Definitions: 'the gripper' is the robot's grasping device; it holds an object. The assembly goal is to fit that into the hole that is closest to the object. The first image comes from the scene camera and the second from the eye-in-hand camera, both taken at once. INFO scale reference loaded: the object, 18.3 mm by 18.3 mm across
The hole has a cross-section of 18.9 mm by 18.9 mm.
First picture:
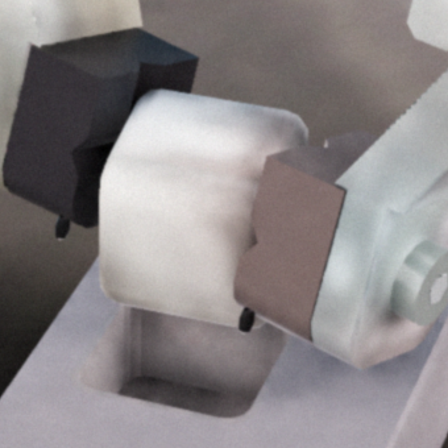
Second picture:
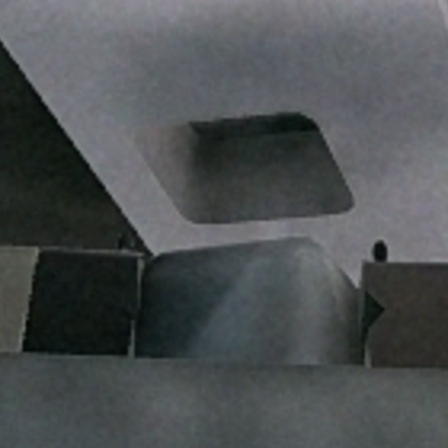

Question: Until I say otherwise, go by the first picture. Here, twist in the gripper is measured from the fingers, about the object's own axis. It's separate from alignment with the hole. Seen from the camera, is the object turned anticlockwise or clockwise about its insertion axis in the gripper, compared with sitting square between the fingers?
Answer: Anticlockwise

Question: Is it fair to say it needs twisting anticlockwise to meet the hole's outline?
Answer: No

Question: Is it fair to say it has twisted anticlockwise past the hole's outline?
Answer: Yes

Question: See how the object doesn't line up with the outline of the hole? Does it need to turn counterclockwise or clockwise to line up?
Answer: clockwise

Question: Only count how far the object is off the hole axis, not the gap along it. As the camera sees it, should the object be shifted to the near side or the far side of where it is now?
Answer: the far side

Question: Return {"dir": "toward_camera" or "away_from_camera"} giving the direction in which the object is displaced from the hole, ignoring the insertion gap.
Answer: {"dir": "toward_camera"}

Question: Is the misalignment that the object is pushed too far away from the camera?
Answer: No

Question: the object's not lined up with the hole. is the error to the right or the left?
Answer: to the right

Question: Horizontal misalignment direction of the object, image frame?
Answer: right

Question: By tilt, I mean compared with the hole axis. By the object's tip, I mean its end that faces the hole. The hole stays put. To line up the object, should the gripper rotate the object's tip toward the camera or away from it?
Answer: Rotate the tip 5° toward the camera.
